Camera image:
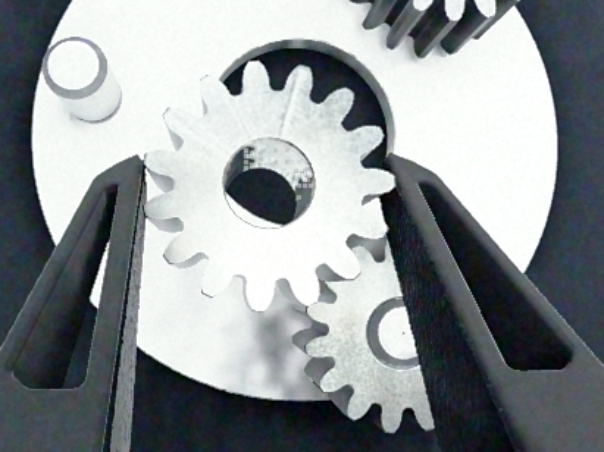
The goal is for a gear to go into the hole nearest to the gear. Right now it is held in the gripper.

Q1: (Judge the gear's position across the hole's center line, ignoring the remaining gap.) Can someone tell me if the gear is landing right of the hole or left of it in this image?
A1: It's landing left of it.
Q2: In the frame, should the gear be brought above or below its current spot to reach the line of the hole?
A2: Above
